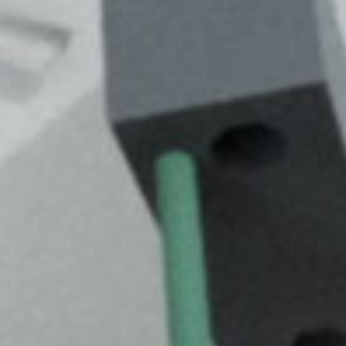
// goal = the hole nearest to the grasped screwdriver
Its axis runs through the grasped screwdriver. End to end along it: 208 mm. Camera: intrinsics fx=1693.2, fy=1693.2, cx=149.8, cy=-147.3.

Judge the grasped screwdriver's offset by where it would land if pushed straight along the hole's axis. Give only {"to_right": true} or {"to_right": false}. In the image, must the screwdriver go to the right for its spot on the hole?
{"to_right": true}
